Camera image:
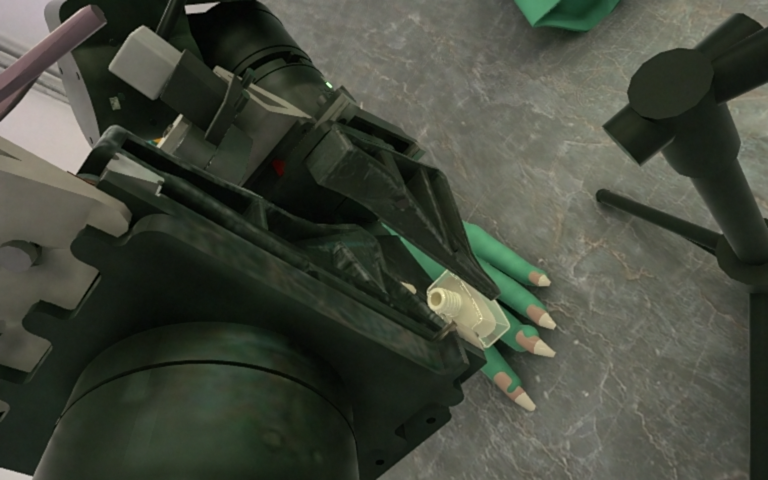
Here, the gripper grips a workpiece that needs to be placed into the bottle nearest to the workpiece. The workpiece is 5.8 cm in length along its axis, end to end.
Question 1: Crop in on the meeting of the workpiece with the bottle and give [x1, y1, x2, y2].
[380, 250, 480, 350]
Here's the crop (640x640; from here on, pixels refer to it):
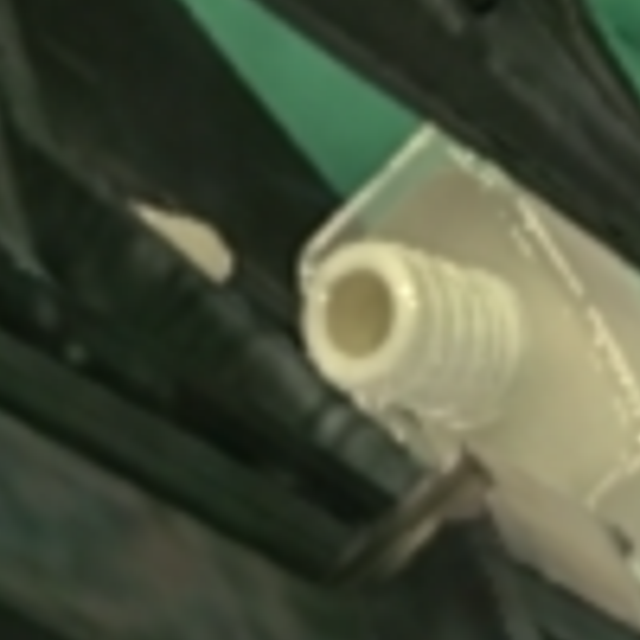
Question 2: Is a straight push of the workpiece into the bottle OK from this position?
Yes. It's lined up and straight, so guide it straight in.
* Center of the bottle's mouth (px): [357, 312]
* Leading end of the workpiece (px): [220, 264]
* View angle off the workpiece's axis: 42°
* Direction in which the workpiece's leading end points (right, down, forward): [0.67, 0.30, 0.68]
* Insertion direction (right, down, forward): [0.65, 0.29, 0.71]
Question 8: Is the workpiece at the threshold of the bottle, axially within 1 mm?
No
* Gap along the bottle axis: 17 mm
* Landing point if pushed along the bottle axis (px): [359, 315]
